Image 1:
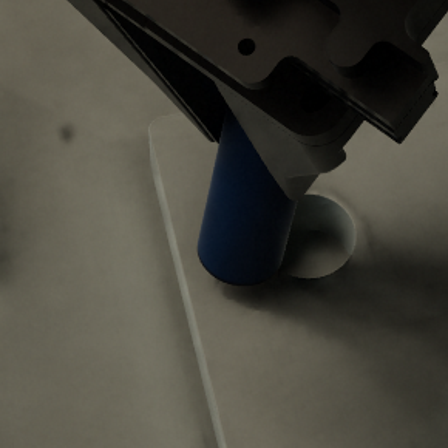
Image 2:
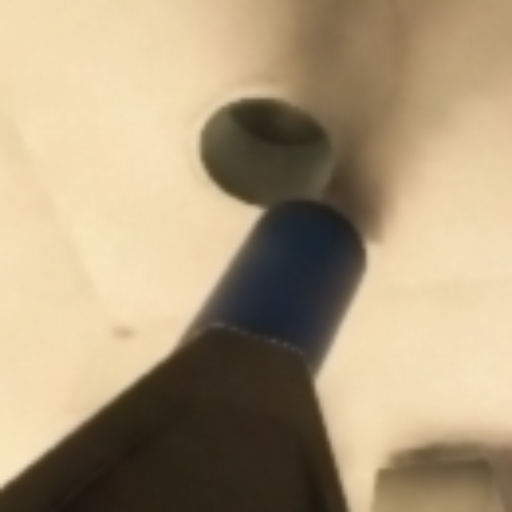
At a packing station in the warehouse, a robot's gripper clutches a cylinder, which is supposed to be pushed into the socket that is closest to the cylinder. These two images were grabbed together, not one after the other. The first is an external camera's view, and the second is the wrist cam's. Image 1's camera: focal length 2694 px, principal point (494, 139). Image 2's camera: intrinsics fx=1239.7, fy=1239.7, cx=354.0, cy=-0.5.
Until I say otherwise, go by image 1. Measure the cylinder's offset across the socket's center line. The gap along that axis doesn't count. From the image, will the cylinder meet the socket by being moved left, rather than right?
No
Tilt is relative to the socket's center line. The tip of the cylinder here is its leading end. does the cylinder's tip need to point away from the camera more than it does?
yes
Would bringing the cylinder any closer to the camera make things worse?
Yes
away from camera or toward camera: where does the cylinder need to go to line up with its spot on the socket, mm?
away from camera, 5 mm
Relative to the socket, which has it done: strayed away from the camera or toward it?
toward
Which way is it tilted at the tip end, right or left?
left
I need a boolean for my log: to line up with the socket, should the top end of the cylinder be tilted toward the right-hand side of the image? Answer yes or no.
no
